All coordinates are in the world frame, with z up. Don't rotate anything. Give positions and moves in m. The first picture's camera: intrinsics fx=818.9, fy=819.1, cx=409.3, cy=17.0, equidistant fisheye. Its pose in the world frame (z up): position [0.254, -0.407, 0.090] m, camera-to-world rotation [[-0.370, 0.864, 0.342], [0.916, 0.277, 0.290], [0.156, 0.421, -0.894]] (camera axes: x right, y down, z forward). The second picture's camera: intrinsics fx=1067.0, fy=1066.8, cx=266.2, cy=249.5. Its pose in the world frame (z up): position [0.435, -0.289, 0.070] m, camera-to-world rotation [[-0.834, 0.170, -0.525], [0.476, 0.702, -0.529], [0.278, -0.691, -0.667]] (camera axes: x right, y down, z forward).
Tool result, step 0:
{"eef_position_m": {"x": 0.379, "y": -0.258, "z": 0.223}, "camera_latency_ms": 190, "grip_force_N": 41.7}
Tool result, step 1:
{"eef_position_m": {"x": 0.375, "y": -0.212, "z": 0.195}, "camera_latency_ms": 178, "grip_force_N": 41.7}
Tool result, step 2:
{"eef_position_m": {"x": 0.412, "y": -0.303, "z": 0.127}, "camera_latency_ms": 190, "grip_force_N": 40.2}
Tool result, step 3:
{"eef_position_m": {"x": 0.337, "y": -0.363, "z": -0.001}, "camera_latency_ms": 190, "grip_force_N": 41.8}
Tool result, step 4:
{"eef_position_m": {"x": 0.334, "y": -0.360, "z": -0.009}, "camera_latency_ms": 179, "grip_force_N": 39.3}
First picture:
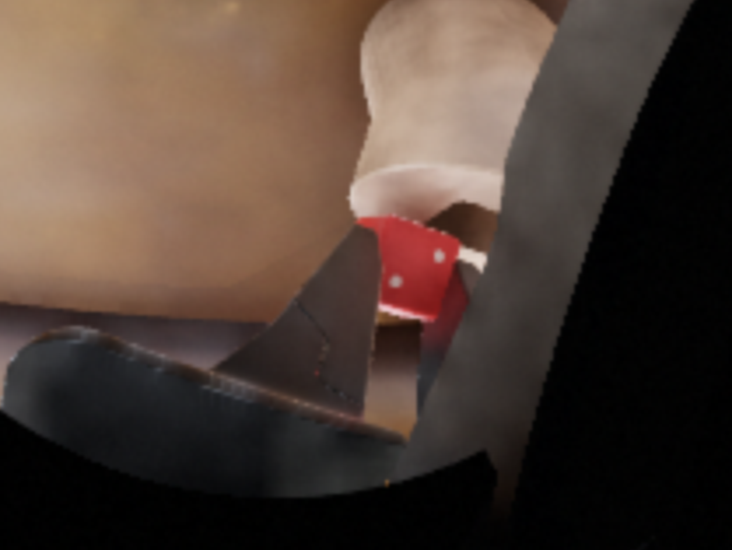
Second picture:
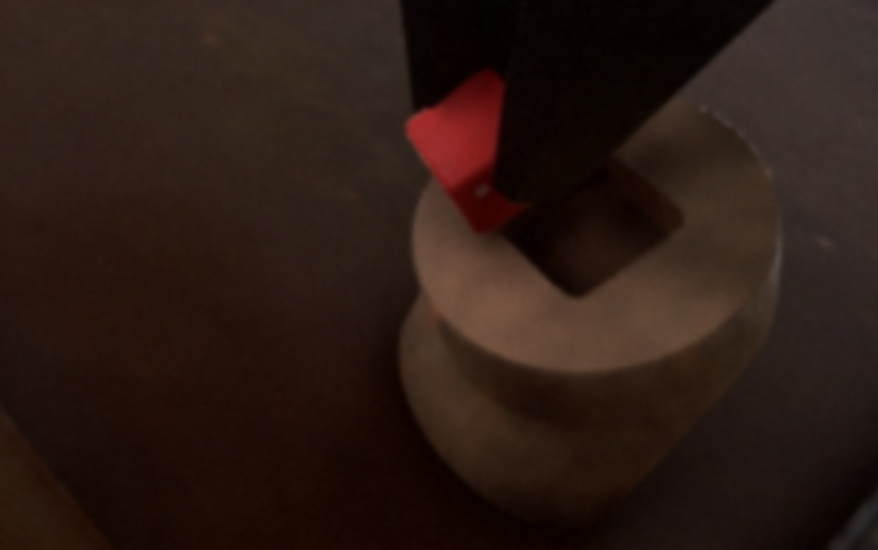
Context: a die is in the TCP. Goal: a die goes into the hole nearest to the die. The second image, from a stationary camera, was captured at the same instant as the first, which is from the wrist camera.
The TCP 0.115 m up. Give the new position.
{"x": 0.334, "y": -0.360, "z": 0.106}
